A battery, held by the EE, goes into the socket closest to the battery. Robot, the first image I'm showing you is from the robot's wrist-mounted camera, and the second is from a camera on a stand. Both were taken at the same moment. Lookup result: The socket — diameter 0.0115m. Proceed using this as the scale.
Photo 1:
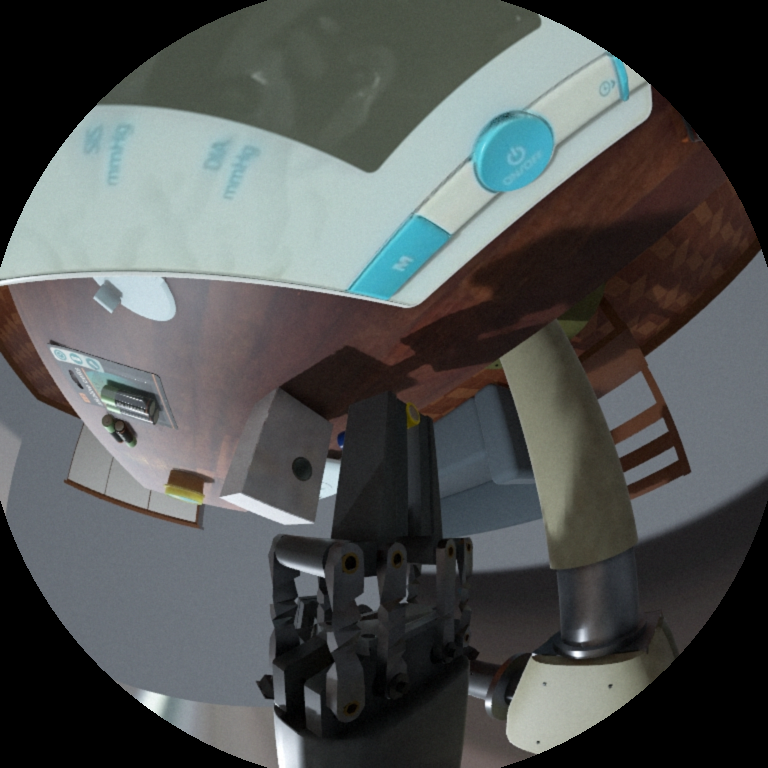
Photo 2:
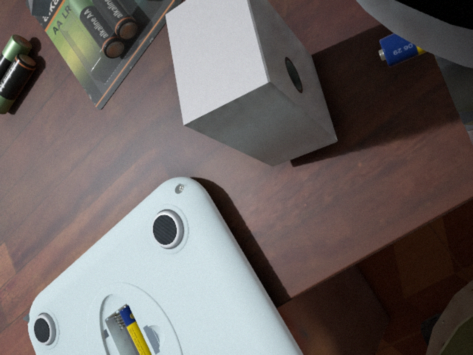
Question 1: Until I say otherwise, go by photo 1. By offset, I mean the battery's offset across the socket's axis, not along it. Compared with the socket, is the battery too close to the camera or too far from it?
Too far
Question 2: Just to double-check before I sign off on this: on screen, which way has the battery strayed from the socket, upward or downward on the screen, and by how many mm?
Upward, 6.5 mm
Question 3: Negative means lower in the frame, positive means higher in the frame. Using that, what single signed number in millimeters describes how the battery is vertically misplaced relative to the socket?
+6.5 mm
